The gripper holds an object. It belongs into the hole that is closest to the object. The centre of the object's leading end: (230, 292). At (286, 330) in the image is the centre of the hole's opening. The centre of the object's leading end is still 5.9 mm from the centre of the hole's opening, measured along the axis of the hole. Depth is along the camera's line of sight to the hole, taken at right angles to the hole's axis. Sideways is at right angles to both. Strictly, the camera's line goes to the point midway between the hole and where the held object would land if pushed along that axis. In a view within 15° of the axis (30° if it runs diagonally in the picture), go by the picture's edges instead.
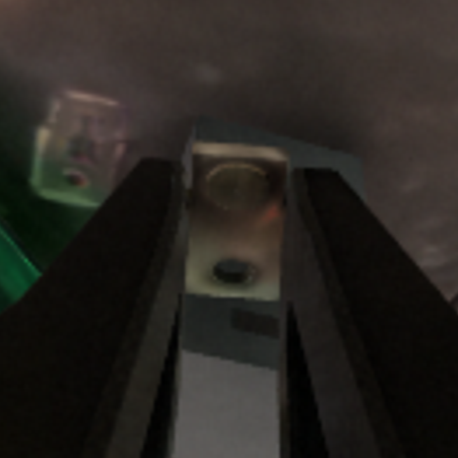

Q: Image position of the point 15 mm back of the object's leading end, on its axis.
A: (236, 216)
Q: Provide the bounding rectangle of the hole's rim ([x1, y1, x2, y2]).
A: [237, 310, 334, 350]
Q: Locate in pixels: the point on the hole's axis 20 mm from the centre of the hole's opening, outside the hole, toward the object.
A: (346, 241)
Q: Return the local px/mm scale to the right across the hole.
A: 7.5
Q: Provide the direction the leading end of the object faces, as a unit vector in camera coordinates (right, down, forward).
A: [-0.04, 0.69, 0.72]
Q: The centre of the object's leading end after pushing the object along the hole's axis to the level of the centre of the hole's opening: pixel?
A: (217, 316)
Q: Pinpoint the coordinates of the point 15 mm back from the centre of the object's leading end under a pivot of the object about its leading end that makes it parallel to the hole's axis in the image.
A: (270, 219)
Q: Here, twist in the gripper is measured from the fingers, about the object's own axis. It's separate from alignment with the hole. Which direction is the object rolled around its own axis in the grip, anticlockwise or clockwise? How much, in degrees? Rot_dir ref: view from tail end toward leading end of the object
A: 1.7° clockwise
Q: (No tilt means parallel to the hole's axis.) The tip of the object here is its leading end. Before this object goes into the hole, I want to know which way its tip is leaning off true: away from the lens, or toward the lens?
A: Away from the lens
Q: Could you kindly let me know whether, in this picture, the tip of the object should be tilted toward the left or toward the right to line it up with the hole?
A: The tip should be tilted toward the left.
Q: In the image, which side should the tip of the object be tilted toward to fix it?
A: Left
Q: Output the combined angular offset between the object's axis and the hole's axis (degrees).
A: 15.4
